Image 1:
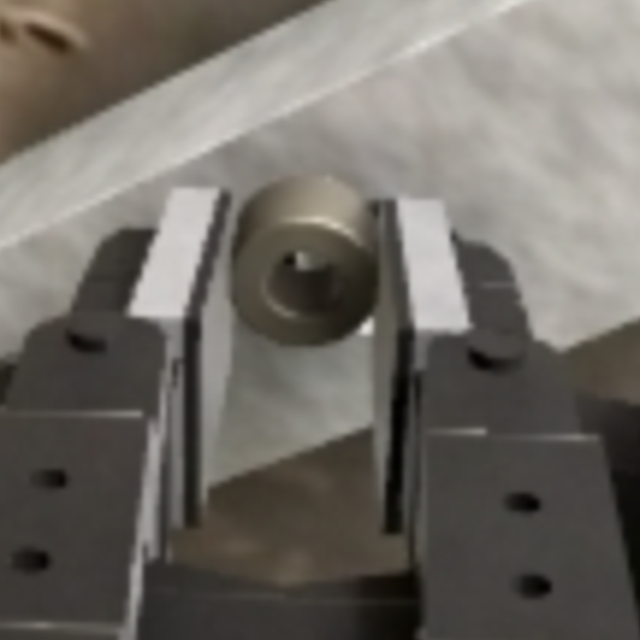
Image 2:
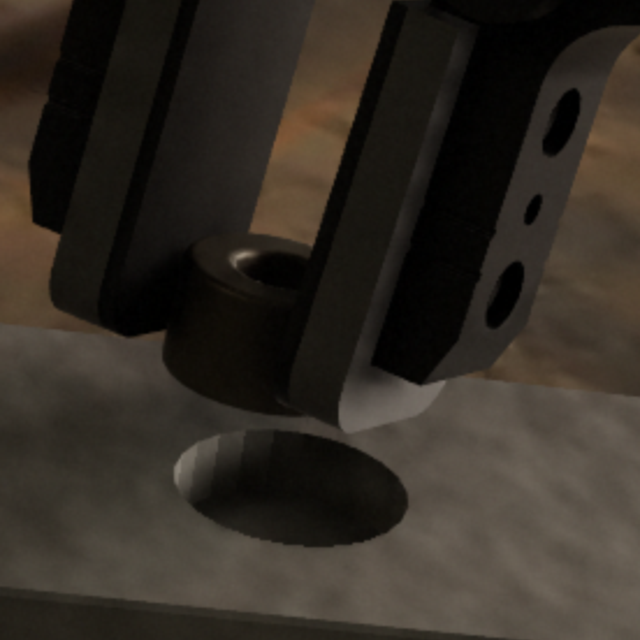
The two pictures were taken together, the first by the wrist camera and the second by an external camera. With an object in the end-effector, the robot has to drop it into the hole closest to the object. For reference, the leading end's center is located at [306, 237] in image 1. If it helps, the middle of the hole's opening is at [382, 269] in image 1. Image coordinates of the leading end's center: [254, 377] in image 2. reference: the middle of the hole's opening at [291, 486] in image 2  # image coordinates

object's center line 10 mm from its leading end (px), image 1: [304, 283]
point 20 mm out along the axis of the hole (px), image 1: [381, 379]
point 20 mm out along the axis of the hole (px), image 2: [325, 284]
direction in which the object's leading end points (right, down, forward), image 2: [-0.27, 0.91, 0.32]
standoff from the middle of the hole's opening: 4.4 mm
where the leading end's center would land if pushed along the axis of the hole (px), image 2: [247, 421]
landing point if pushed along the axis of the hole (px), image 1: [308, 215]
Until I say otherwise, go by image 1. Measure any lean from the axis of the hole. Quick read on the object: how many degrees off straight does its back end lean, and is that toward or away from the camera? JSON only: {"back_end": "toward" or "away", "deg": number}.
{"back_end": "toward", "deg": 6.4}
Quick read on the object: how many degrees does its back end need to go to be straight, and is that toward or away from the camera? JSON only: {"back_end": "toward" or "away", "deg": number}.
{"back_end": "away", "deg": 6.4}
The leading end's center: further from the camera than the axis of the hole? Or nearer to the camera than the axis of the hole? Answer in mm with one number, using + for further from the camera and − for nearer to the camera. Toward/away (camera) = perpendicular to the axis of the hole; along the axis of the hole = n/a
-7.5
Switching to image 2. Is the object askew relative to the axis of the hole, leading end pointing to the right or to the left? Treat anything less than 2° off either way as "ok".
left
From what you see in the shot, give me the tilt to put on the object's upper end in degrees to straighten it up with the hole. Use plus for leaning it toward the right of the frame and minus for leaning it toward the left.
-3.9°
